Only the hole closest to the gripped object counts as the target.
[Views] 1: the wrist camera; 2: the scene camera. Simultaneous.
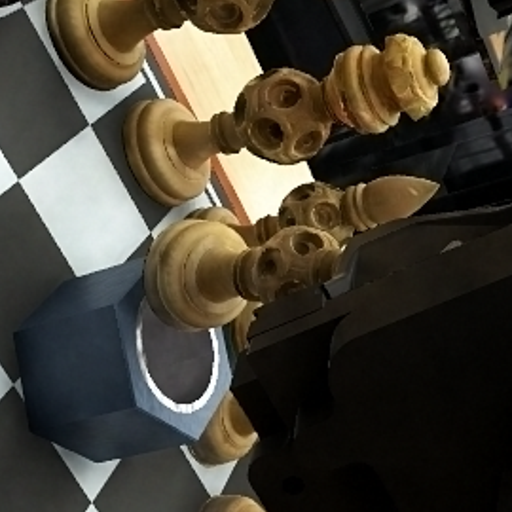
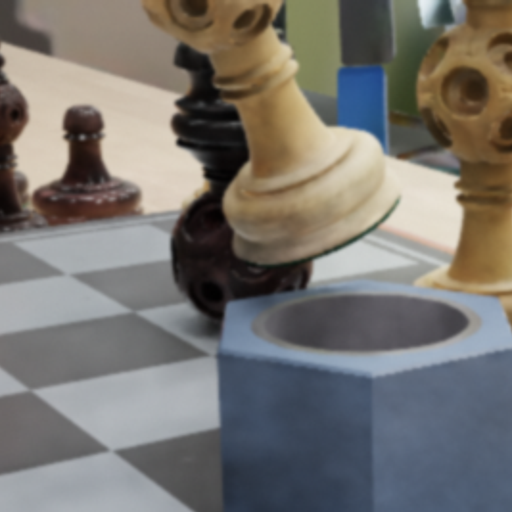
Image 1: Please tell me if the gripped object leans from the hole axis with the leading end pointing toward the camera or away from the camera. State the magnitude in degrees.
Away, 21.5°

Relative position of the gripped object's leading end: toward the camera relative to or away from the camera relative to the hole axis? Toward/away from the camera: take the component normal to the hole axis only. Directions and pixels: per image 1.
Toward

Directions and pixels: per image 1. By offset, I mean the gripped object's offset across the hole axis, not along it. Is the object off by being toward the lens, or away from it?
Toward the lens, 5.4 mm.

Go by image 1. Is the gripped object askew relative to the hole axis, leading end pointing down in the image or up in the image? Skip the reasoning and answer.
Up

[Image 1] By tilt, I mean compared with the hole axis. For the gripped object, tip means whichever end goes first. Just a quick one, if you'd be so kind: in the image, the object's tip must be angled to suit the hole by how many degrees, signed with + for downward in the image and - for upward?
+9.2°
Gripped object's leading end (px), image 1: [190, 275]
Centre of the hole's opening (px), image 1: [179, 345]
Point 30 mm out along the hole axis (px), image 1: [277, 320]
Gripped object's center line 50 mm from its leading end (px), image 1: [326, 270]
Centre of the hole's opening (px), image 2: [366, 321]
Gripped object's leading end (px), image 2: [319, 219]
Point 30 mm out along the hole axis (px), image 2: [364, 125]
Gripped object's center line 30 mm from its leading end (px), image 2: [246, 49]
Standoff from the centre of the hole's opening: 12.2 mm
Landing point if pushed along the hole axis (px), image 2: [320, 293]
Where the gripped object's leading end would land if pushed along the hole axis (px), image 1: [151, 286]
